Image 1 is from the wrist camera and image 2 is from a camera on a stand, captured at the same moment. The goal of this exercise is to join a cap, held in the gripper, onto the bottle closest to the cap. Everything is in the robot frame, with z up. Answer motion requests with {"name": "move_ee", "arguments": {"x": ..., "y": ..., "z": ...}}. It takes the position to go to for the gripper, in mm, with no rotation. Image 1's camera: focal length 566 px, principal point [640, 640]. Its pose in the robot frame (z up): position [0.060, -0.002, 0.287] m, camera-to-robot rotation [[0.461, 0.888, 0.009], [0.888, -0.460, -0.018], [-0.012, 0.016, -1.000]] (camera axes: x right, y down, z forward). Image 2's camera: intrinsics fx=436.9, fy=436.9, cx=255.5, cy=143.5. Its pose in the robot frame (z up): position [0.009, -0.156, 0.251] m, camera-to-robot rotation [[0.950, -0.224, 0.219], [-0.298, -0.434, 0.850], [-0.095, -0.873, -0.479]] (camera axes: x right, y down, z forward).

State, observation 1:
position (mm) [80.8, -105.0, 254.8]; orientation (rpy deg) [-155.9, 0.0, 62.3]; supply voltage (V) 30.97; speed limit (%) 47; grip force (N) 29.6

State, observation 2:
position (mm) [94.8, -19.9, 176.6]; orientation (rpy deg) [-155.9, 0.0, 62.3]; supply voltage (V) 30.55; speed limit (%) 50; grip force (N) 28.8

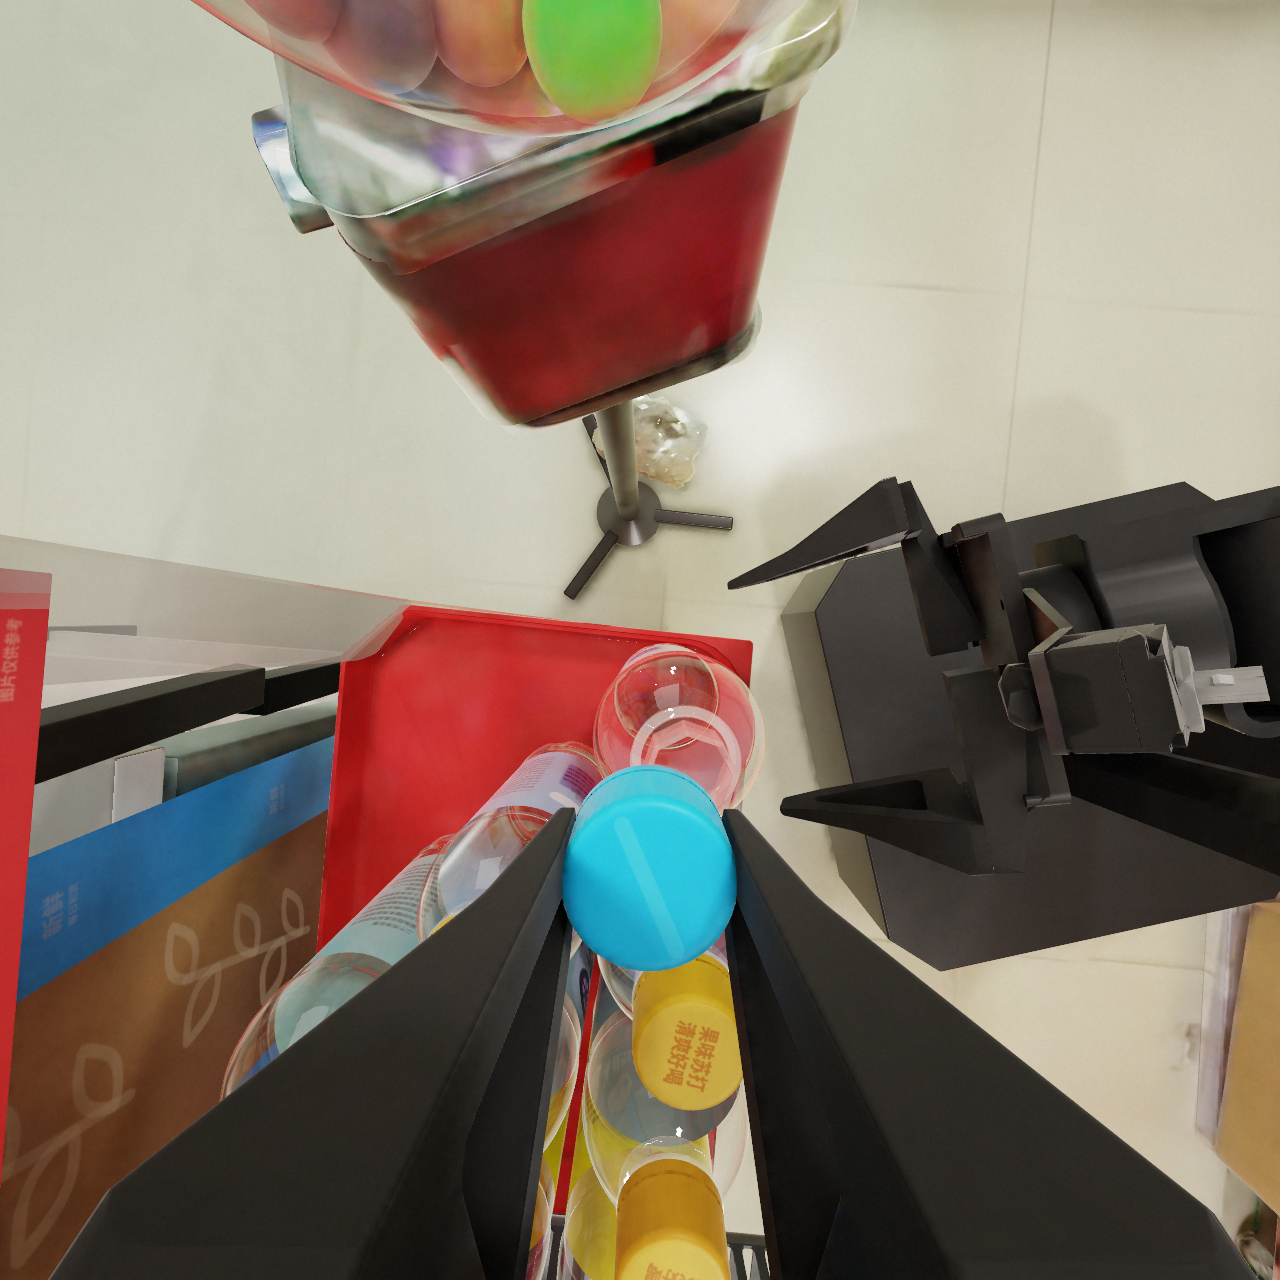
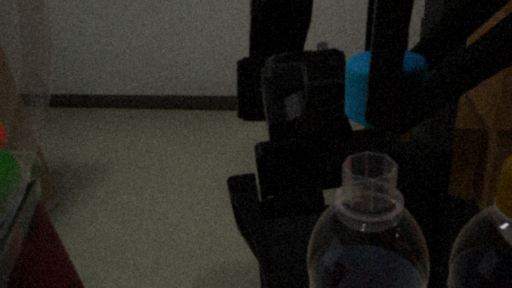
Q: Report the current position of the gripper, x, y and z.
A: [94.8, -19.9, 176.6]
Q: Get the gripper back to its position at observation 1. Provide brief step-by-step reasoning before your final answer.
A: Now at [94.8, -19.9, 176.6]
Move by [-14.0, -85.1, 78.2]
x: 94.8 - 14.0 = 80.8
y: -19.9 - 85.1 = -105.0
z: 176.6 + 78.2 = 254.8
Answer: {"name": "move_ee", "arguments": {"x": 80.8, "y": -105.0, "z": 254.8}}
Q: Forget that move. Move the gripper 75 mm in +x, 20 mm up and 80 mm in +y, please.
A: {"name": "move_ee", "arguments": {"x": 169.8, "y": 60.1, "z": 196.6}}
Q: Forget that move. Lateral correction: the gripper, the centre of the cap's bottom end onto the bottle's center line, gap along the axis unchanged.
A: {"name": "move_ee", "arguments": {"x": 96.3, "y": -8.7, "z": 176.6}}
